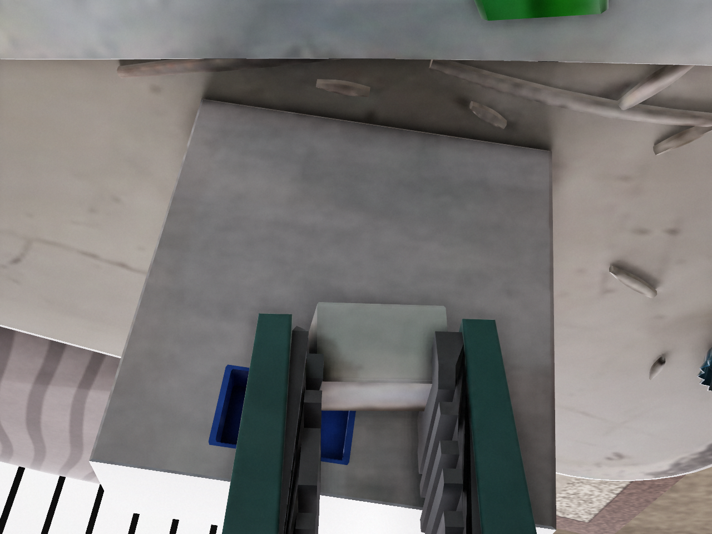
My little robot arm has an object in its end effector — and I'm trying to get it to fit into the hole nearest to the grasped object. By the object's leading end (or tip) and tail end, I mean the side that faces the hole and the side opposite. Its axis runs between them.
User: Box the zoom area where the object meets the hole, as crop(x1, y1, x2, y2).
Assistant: crop(160, 104, 590, 534)
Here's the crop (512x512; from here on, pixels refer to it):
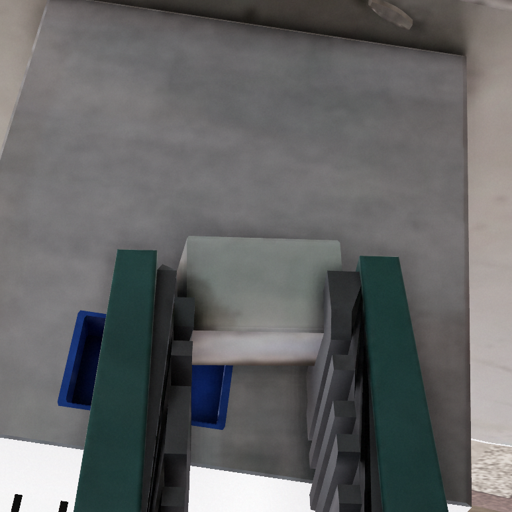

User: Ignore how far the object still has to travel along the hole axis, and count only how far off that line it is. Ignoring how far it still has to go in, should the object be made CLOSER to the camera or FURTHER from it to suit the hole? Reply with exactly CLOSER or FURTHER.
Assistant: FURTHER

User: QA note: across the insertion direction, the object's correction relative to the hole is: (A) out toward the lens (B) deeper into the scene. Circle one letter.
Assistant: B

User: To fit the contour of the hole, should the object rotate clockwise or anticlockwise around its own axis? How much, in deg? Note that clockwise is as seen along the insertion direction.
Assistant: Clockwise, 8.2 deg

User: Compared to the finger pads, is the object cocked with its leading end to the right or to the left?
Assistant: Left

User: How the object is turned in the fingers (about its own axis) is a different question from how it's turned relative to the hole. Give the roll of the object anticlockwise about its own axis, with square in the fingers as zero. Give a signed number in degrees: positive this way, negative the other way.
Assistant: +1.6

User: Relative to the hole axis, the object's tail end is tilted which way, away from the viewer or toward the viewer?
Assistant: Toward

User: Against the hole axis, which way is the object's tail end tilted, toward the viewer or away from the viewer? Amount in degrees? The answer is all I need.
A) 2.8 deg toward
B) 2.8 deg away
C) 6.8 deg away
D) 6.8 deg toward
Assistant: A

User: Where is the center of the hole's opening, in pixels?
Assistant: (149,368)

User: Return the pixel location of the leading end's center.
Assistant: (253,320)

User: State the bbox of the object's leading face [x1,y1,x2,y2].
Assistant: [173, 276, 336, 366]

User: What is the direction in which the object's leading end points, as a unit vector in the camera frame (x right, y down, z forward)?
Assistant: [-0.07, 0.50, 0.86]

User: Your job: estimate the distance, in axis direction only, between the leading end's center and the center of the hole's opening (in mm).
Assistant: 21 mm

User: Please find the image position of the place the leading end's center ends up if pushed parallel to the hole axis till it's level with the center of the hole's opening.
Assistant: (237,390)
